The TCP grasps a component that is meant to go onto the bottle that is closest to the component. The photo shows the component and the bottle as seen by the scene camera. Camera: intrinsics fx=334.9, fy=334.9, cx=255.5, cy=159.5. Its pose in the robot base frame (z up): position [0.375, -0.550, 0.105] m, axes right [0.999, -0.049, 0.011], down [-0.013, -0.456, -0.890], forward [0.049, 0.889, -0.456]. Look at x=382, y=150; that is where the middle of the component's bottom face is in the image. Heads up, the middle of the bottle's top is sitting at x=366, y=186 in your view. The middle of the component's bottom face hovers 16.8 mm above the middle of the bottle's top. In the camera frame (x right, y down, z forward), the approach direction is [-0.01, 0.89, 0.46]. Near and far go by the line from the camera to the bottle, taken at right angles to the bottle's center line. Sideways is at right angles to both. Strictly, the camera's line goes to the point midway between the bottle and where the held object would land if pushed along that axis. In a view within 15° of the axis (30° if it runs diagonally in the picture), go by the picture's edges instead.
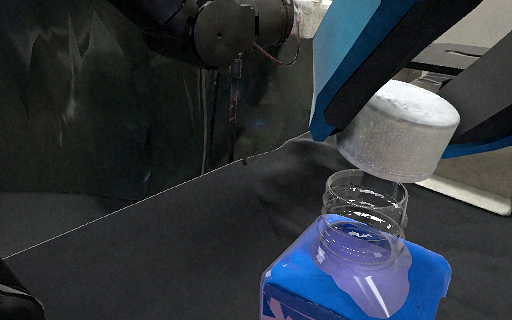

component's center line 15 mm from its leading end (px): x=397, y=119
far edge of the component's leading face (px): x=387, y=129
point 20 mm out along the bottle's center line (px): x=374, y=144
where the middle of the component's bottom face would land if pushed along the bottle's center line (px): x=375, y=185
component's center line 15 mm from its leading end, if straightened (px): x=389, y=116
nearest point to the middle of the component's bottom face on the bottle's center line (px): x=373, y=151

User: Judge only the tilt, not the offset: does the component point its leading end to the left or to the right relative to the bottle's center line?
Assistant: left

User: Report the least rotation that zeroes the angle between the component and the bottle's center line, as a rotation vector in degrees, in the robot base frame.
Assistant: [-10, -8, 0]

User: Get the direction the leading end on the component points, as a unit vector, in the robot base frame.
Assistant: [-0.13, 0.17, -0.98]

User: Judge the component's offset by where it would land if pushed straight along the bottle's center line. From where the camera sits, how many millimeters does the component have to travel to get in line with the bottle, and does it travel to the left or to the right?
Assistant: 4 mm, to the left

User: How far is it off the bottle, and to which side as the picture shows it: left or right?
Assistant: 4 mm to the right

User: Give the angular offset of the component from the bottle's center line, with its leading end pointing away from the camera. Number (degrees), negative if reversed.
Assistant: +5.4

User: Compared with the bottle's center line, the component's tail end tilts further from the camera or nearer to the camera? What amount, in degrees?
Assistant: nearer, 5.4 degrees
